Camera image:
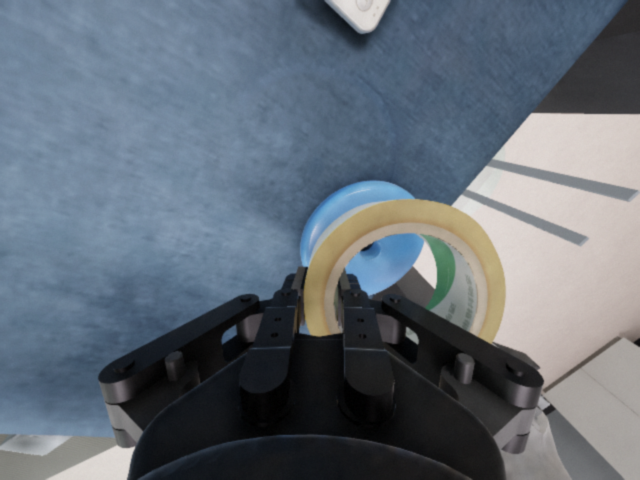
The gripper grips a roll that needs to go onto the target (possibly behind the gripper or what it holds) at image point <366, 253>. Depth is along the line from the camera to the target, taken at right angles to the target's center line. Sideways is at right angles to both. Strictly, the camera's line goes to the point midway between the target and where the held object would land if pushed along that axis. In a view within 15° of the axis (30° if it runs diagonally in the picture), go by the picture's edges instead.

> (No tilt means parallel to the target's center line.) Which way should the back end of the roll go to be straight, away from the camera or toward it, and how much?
Away from the camera, 23.7 degrees.

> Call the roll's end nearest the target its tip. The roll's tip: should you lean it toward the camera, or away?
toward

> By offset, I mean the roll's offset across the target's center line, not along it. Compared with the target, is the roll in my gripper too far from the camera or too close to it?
It's too far from the camera.
